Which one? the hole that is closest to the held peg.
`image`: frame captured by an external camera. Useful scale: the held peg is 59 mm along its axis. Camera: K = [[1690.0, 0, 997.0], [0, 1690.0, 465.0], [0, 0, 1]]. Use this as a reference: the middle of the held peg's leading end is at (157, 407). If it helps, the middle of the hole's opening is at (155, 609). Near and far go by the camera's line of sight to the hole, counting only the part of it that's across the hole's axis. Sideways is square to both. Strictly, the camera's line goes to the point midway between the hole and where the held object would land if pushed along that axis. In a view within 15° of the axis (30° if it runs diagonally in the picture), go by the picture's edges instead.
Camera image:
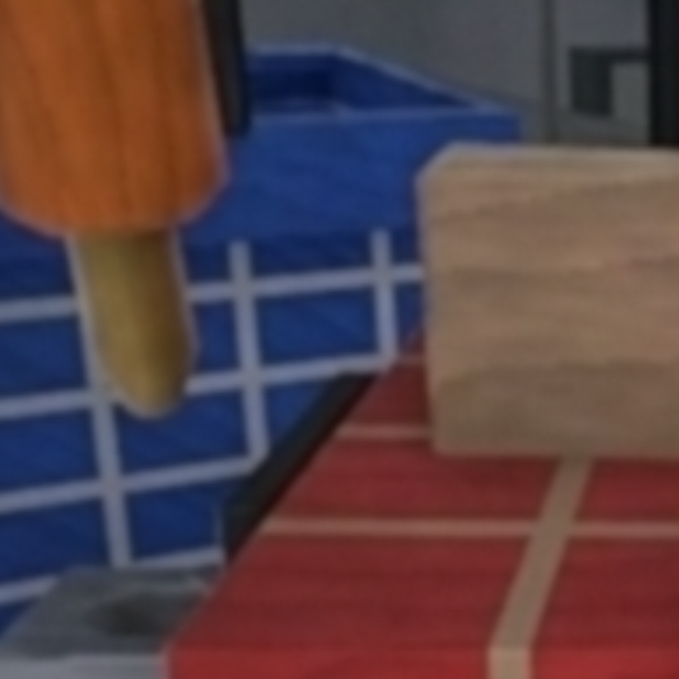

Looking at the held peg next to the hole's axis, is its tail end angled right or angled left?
Left
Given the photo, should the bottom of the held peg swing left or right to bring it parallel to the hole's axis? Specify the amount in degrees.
Left, 4 degrees
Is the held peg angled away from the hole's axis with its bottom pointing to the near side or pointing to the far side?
Far side
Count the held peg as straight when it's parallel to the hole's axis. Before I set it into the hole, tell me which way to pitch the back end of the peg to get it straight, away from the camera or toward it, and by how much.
Away from the camera by 8°
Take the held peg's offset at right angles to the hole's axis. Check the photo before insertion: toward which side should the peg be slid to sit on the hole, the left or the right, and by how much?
The left, 2 mm
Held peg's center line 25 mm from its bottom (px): (85, 53)
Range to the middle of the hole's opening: 13.8 cm
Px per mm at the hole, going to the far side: 5.5
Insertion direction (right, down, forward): [-0.06, 0.94, 0.34]
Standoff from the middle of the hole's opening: 15 mm
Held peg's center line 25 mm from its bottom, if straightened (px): (114, 41)
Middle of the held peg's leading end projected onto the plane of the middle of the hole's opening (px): (180, 608)
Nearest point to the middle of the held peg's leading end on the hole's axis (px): (130, 408)
